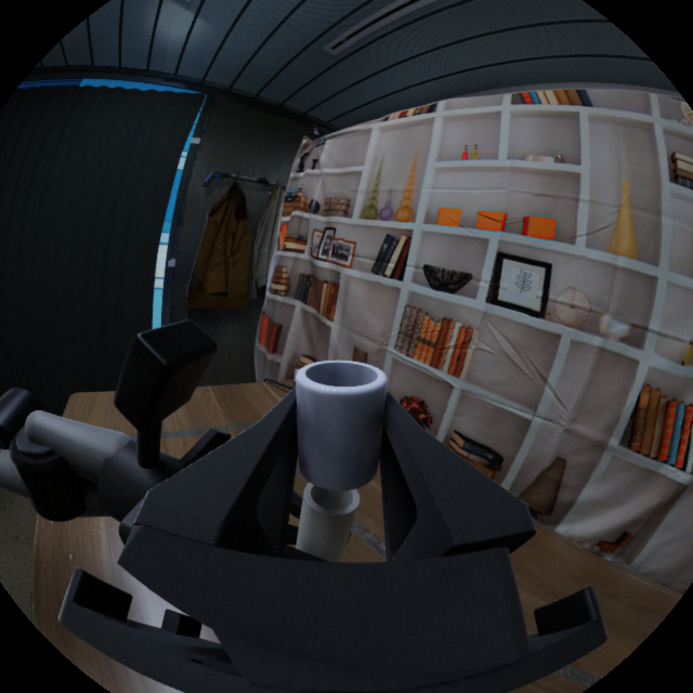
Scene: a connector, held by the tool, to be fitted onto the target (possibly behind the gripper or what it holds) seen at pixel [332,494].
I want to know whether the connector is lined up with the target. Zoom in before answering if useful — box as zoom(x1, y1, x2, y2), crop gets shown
zoom(210, 370, 430, 590)
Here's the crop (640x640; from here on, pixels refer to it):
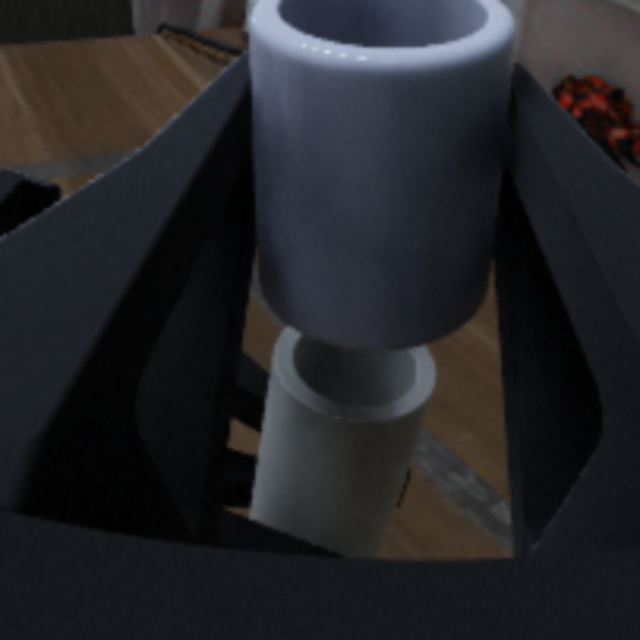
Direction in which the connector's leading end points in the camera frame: [-0.04, 0.97, 0.25]
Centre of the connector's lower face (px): [373, 278]
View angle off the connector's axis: 51.9°
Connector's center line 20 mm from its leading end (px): [377, 162]

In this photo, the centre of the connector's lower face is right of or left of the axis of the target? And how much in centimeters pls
0.01 cm left

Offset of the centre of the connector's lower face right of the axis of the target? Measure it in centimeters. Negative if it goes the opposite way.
-0.01

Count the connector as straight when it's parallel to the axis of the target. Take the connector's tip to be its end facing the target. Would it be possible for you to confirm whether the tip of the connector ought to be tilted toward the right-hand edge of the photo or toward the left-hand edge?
It ought to be tilted toward the left-hand edge.
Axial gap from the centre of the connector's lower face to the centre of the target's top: 1.78 cm
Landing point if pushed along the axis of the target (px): [355, 363]
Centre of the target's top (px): [355, 361]
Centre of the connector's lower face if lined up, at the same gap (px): [374, 276]
